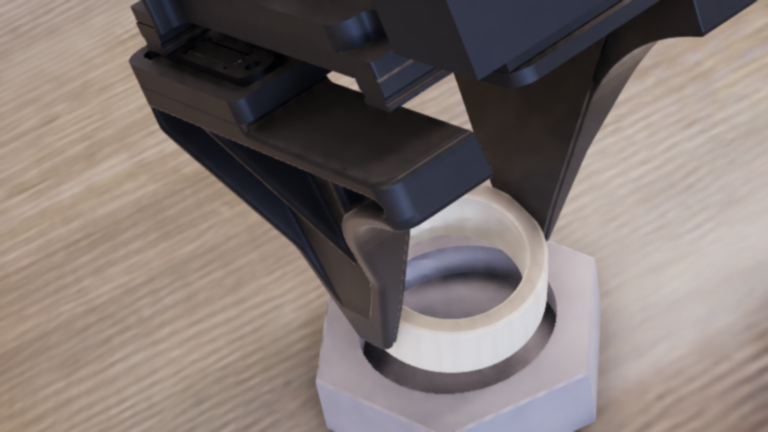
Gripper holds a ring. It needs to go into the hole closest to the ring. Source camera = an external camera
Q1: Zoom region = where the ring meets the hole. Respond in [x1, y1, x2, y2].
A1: [230, 102, 560, 432]
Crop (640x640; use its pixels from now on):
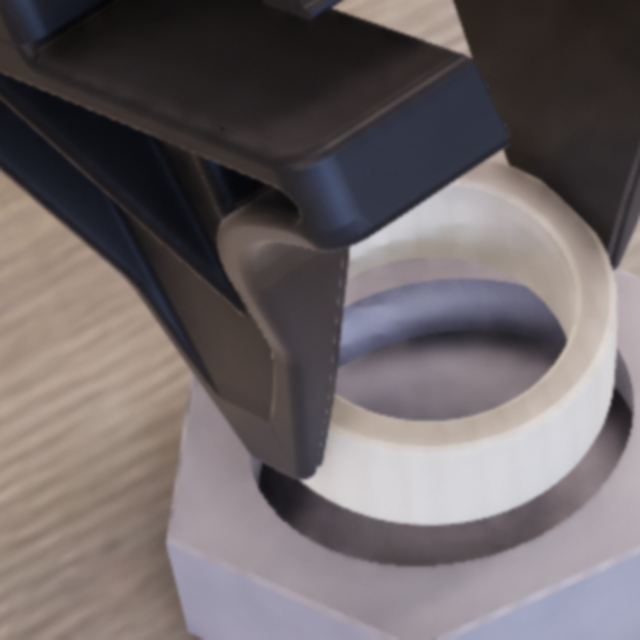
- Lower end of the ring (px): (431, 372)
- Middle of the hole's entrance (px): (439, 418)
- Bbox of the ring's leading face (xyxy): [248, 224, 614, 526]
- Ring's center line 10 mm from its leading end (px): (430, 321)
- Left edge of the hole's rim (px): (247, 454)
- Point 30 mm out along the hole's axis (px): (405, 236)
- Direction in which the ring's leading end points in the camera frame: [0.03, 0.60, 0.80]
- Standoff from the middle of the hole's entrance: 0.008 m
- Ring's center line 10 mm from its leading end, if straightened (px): (419, 311)
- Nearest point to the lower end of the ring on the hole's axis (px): (430, 372)
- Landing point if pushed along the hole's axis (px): (439, 418)

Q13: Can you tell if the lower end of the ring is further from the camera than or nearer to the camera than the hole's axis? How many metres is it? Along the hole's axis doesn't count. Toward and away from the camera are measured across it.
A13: 0.000 m

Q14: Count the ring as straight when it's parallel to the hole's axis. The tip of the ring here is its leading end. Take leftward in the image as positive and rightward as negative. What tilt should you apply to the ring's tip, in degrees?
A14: -6°

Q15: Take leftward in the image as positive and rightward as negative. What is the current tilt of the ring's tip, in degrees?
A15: 6°

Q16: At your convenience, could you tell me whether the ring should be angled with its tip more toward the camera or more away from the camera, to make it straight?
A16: Toward
